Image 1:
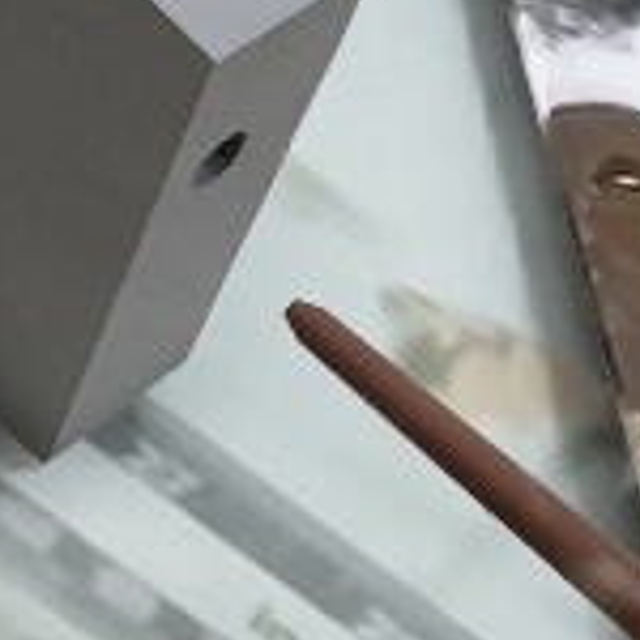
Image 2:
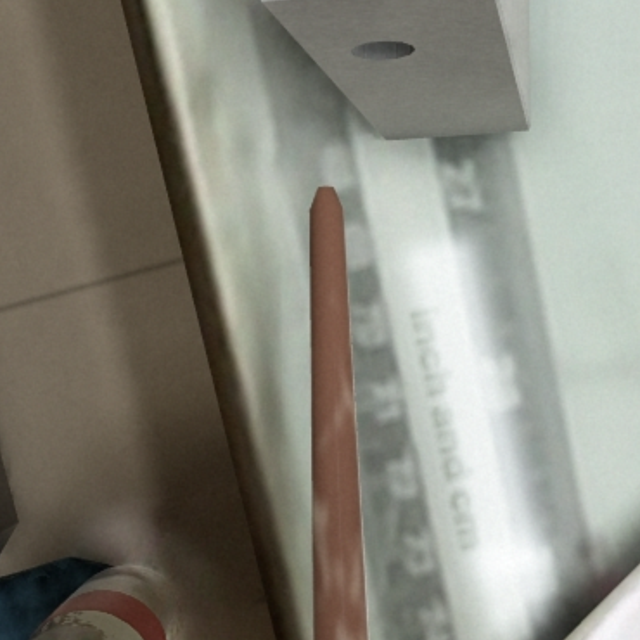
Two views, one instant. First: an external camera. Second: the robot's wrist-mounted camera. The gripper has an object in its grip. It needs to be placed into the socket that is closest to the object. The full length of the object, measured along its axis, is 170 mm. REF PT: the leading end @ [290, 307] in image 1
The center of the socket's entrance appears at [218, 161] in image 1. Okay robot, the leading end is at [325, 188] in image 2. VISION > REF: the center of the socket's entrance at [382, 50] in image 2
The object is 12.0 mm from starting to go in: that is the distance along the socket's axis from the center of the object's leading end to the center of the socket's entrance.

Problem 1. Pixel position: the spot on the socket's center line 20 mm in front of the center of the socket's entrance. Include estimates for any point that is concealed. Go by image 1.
[414, 348]
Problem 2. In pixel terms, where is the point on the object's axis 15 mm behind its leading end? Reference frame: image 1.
[447, 440]
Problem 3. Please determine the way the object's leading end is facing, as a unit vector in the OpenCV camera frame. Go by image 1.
[-0.76, -0.65, -0.02]
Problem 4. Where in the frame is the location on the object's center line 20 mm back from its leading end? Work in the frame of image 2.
[333, 403]
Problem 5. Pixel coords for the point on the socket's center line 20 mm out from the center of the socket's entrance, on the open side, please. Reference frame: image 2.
[386, 272]
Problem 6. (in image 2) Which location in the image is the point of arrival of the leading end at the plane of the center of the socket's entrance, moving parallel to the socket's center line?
[322, 55]
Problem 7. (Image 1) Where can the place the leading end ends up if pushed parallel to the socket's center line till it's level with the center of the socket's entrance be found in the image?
[169, 192]
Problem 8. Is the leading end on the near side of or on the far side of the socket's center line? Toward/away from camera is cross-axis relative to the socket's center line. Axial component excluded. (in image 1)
Near side
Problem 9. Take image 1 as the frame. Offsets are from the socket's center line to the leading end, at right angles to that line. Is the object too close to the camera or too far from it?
Too close
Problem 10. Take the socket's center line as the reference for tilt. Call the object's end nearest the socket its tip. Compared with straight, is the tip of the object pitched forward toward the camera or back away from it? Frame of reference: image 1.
The tip is pitched back away from the camera.
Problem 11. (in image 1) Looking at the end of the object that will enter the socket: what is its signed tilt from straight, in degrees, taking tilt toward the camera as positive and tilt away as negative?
-2°
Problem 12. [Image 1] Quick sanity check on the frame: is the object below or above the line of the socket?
Below
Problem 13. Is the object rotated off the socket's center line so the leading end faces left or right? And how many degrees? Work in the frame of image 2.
Left, 1°
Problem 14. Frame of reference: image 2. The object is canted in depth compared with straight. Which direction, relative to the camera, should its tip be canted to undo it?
Toward the camera
